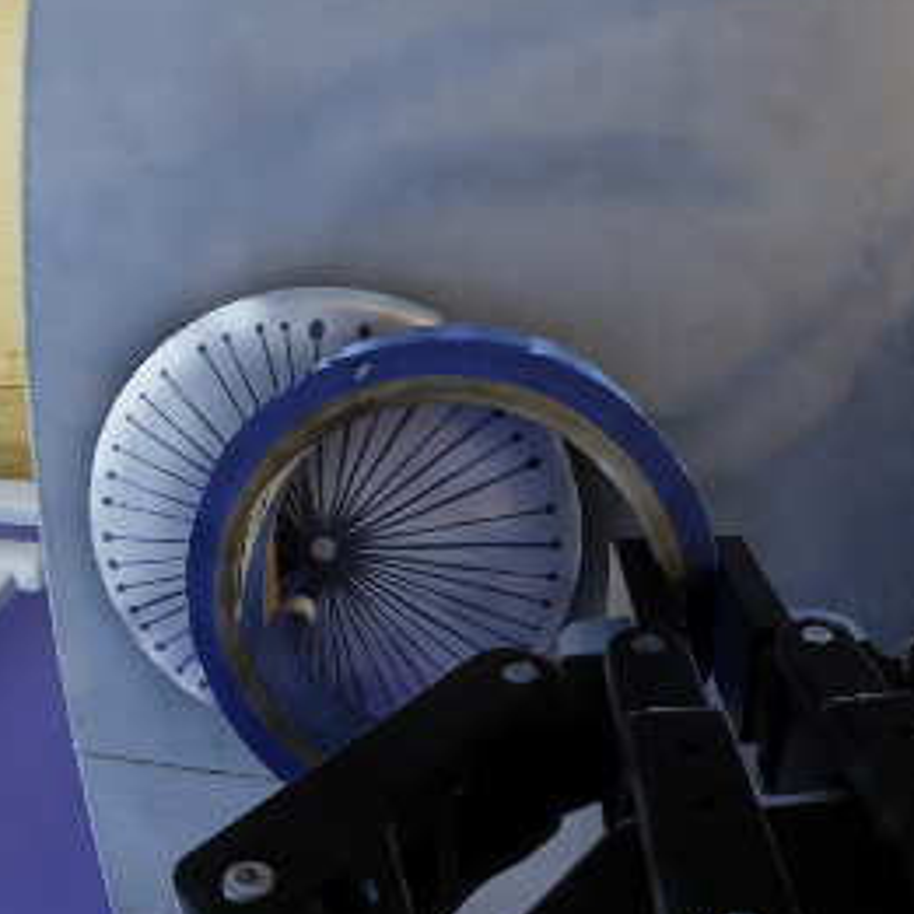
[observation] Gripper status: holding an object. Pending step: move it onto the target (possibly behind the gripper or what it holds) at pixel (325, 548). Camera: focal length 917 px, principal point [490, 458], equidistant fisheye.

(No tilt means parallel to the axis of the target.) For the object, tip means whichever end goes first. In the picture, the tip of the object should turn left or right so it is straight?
left
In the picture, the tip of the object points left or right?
right
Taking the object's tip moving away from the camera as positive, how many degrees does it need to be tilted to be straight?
-5.8°
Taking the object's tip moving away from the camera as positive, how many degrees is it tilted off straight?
5.8°
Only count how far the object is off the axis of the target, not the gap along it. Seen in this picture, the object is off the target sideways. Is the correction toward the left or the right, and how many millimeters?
Toward the left, 26.2 mm
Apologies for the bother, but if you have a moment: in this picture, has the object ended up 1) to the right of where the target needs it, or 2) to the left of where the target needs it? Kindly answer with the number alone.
1
